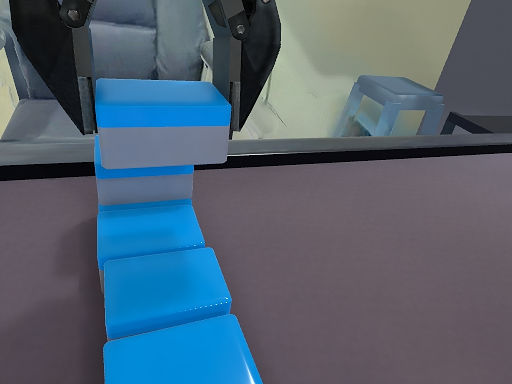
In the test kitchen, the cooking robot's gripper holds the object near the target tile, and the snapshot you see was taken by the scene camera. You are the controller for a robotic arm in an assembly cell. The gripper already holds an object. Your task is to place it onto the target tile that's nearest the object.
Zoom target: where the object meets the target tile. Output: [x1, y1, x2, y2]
[0, 50, 280, 330]
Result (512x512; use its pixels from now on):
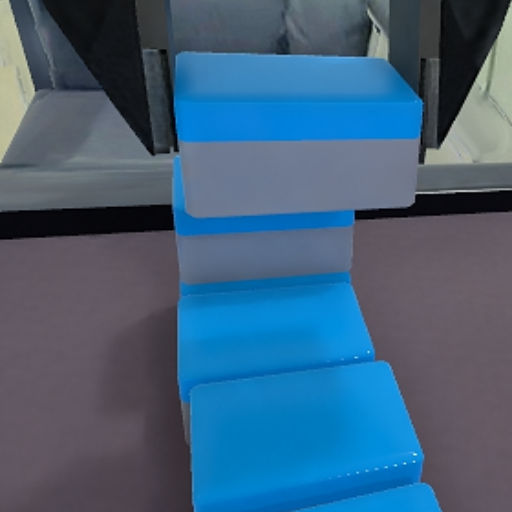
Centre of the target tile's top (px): [274, 322]
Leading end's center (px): [297, 181]
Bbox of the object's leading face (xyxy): [186, 150, 416, 221]
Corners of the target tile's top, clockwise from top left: [177, 293], [351, 279], [377, 353], [177, 378]
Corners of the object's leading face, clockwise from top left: [186, 154], [381, 150], [416, 208], [186, 221]
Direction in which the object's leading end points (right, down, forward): [-0.12, 0.85, 0.51]

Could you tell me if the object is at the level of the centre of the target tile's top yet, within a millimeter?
No
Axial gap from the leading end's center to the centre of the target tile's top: 0.046 m
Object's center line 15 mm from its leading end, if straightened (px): [297, 124]
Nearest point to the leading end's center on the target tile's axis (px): [272, 177]
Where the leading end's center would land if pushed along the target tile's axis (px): [297, 325]

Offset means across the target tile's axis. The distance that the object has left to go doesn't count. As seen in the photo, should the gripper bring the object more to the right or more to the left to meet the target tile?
It should bring it more to the left.

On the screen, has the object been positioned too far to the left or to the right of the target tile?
It has been positioned too far to the right.

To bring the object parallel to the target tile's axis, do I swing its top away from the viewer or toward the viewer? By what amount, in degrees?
2° toward

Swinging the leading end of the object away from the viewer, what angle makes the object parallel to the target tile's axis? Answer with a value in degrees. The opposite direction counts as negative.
2
